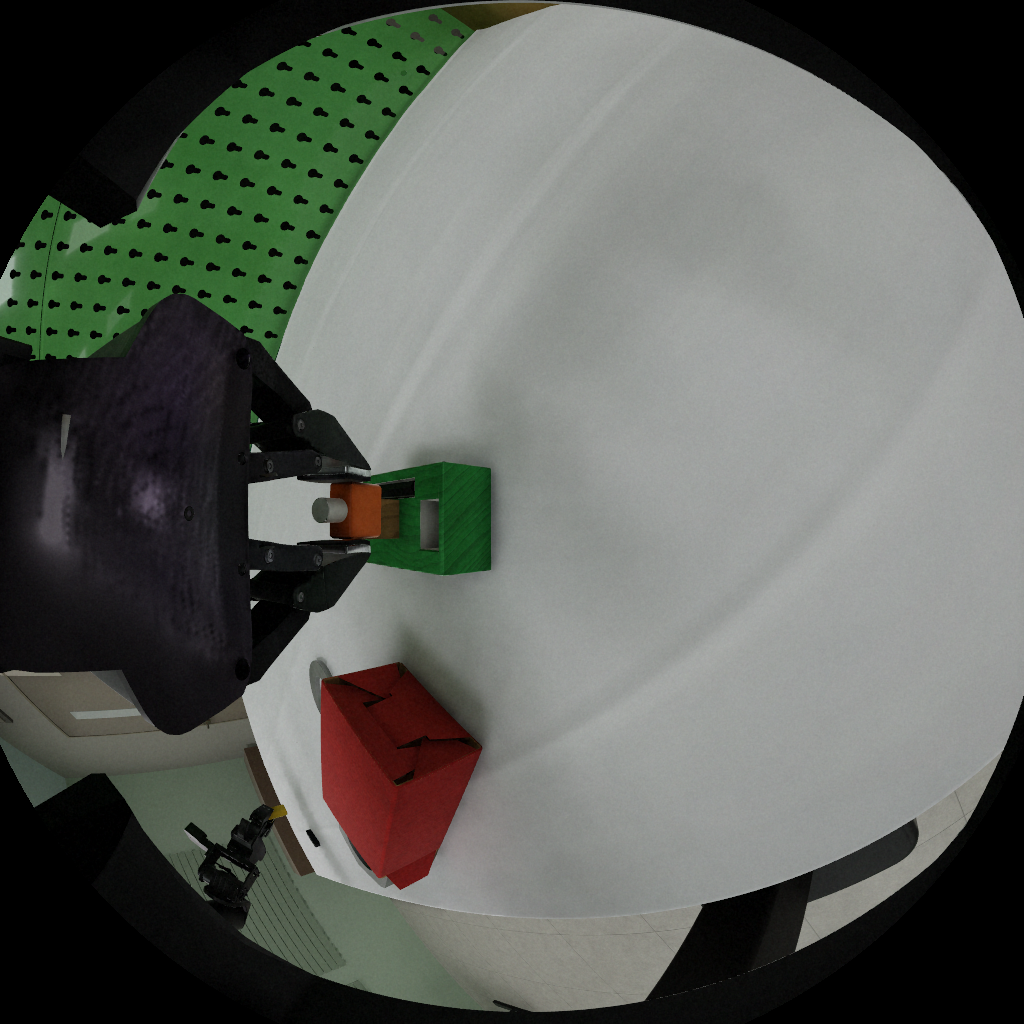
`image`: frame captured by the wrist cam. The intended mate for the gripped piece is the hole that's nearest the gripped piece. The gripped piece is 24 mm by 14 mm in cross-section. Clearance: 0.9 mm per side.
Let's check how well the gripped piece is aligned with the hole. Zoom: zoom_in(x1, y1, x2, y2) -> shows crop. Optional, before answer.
zoom_in(230, 420, 470, 660)
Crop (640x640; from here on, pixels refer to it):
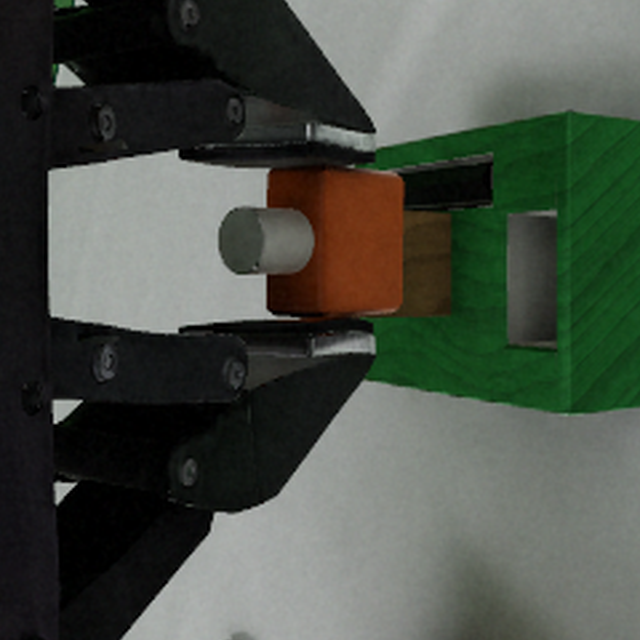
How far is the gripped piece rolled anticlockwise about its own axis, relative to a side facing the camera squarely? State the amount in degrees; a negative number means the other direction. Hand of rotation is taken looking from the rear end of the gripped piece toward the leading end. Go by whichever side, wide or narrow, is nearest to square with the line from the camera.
0
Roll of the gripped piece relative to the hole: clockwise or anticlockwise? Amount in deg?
clockwise, 2 deg
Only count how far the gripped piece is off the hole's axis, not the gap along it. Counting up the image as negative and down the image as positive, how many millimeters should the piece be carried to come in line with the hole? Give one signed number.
+6.5 mm
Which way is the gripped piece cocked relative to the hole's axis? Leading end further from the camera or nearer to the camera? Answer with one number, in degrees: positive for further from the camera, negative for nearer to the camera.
27
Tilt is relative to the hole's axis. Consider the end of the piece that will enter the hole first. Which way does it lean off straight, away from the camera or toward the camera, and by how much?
Away from the camera, 27°
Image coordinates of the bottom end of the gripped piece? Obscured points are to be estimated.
x=376, y=242
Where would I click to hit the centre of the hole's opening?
x=528, y=279
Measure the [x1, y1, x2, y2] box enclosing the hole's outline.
[504, 207, 555, 350]
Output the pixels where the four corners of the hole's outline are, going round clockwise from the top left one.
x=504, y=211, x=555, y=207, x=555, y=350, x=504, y=345
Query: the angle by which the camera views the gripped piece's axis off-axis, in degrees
35 deg
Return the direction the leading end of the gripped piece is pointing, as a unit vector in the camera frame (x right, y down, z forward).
[0.24, 0.00, 0.97]
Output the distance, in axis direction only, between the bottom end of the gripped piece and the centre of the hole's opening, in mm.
32.2 mm
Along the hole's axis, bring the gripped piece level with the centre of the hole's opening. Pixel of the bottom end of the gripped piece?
x=522, y=245
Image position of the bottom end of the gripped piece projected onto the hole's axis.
x=382, y=279
